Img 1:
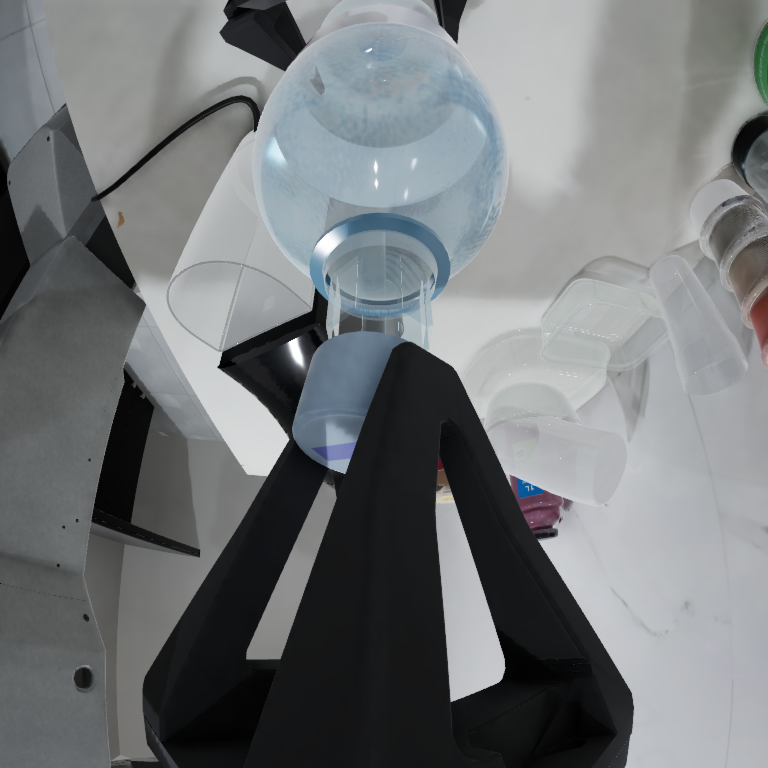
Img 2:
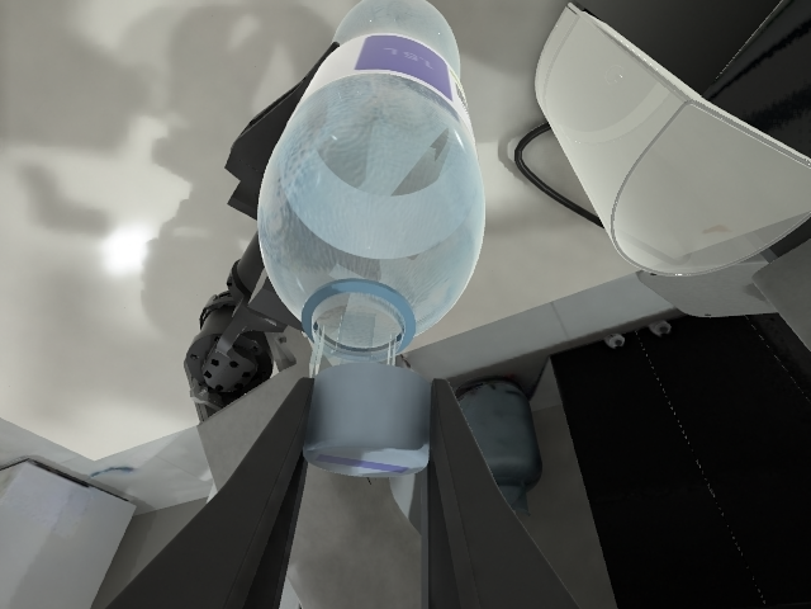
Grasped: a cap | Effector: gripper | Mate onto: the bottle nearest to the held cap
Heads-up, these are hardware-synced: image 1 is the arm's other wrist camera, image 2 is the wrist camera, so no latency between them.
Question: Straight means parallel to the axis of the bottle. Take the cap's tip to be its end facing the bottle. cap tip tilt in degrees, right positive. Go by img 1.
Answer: 9

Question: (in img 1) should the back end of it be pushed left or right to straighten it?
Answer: right

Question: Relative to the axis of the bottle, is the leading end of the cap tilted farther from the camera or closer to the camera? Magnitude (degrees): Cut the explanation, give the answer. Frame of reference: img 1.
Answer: Farther, 8°

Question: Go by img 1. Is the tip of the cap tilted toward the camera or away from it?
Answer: away

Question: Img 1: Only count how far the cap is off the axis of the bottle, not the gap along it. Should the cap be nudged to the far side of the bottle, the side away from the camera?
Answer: No
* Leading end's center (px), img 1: (376, 379)
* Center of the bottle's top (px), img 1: (379, 337)
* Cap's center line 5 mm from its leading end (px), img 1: (372, 398)
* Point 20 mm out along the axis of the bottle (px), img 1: (379, 428)
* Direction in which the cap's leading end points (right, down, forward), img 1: [0.15, -0.79, 0.60]
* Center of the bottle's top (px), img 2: (351, 378)
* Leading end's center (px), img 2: (372, 389)
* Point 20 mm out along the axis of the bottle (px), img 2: (341, 451)
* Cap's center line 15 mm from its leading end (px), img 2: (366, 452)
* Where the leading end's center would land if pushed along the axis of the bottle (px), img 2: (374, 370)
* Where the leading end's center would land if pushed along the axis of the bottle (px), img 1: (376, 356)

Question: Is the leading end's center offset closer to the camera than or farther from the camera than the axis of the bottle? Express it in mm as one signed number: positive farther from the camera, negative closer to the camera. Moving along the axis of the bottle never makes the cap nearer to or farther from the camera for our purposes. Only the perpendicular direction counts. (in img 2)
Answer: -4.5

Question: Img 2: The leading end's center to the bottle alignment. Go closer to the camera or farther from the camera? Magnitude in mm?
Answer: Farther, 4.5 mm

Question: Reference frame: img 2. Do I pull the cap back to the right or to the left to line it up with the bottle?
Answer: left

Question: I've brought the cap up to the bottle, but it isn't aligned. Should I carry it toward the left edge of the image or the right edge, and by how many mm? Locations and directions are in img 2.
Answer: The left edge, 5.5 mm
